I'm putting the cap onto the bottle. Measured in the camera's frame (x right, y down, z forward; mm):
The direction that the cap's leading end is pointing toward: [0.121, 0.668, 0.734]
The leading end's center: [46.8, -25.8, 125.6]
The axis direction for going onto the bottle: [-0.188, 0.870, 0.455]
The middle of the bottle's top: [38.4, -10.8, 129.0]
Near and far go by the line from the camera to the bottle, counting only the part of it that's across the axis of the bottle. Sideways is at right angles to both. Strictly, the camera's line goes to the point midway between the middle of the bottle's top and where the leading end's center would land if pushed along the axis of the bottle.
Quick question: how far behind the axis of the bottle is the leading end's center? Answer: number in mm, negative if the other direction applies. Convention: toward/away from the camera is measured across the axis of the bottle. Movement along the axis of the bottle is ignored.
5.8

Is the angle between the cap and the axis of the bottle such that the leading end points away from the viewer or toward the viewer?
Away

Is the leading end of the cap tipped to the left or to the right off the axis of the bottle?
Right

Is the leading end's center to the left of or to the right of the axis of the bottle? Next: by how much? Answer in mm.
Right, 3.6 mm
